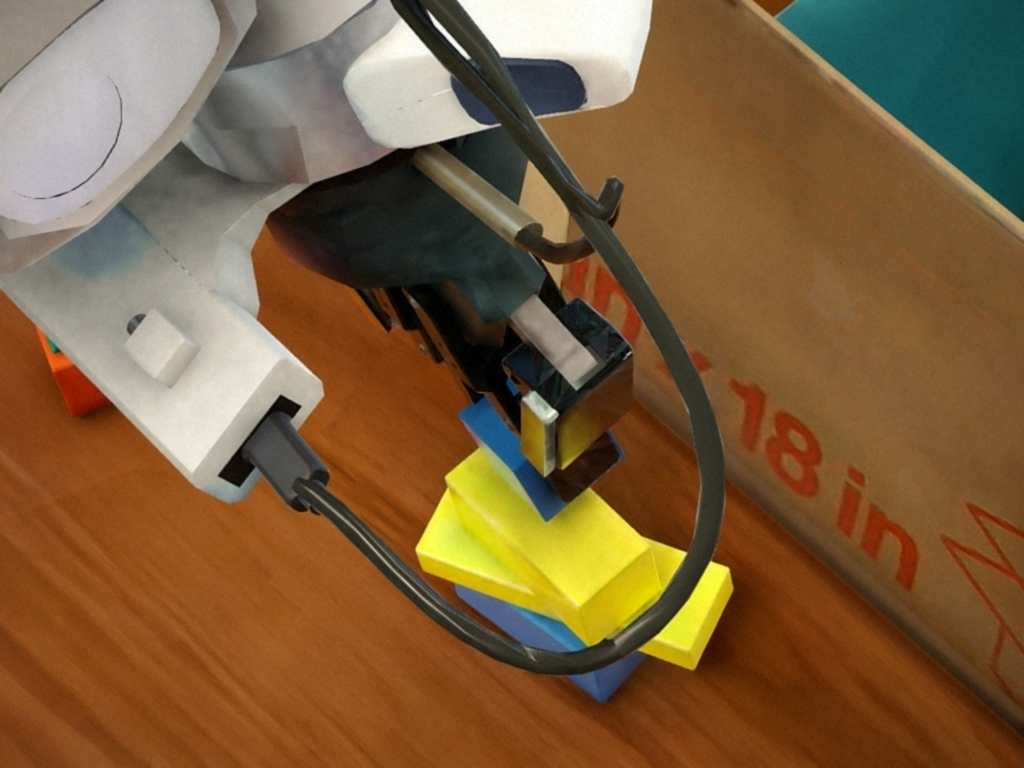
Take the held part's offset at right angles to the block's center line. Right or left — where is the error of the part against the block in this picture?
Right
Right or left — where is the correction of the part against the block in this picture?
Left
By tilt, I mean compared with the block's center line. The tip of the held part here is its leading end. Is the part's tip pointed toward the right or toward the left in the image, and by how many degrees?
Toward the right, 10°
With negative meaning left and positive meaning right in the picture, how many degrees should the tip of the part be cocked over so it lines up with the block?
-10°
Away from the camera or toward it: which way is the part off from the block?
away
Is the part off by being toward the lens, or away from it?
Away from the lens, 8 mm.
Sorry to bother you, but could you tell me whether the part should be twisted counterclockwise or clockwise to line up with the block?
Counterclockwise
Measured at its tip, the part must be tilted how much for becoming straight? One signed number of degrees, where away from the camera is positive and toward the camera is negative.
+7°
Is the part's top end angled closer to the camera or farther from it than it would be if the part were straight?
It's angled farther from the camera.
